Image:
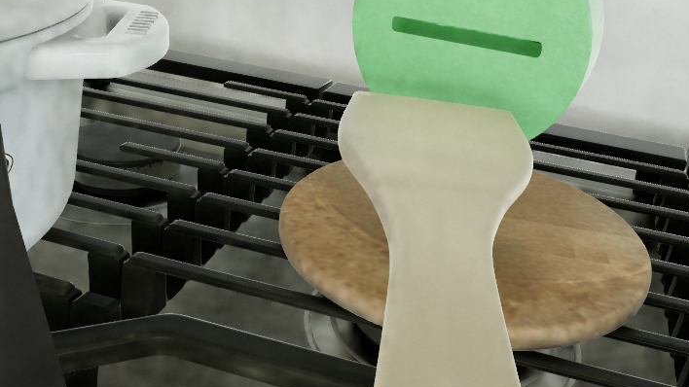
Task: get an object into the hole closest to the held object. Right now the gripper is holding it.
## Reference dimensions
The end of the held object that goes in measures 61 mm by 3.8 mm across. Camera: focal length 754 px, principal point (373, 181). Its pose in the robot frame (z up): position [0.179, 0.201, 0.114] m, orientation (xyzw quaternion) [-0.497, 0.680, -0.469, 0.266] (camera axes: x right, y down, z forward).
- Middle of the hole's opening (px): (464, 36)
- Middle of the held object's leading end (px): (432, 103)
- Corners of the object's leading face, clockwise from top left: (361, 89), (504, 108), (503, 116), (360, 97)
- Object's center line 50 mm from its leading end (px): (434, 142)
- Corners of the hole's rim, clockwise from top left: (392, 15), (543, 42), (540, 58), (391, 30)
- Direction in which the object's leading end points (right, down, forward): [0.06, -0.35, 0.94]
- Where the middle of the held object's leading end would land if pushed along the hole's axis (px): (458, 82)
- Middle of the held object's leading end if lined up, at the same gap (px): (437, 52)
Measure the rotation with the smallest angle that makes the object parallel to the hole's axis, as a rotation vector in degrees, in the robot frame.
[-3, -3, -20]
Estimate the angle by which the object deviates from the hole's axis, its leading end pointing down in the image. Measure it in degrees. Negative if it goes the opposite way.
2
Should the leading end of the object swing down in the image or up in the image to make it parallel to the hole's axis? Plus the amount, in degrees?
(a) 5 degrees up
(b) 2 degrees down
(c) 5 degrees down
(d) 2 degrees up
d
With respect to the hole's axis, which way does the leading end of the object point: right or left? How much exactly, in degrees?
Left, 20 degrees
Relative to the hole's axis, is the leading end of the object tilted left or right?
Left
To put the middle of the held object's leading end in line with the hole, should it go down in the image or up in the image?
Up
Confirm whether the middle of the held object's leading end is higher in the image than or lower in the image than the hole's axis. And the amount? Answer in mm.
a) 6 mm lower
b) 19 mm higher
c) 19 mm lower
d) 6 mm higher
c
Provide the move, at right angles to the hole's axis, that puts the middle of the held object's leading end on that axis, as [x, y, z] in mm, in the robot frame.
[0.5, 0.5, 19.5]
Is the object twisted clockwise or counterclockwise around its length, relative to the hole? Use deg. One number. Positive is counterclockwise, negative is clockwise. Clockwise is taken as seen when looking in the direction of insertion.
-1
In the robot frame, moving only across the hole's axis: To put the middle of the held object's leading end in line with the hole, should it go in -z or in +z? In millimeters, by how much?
+z, 20 mm
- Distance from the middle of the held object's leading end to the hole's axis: 20 mm
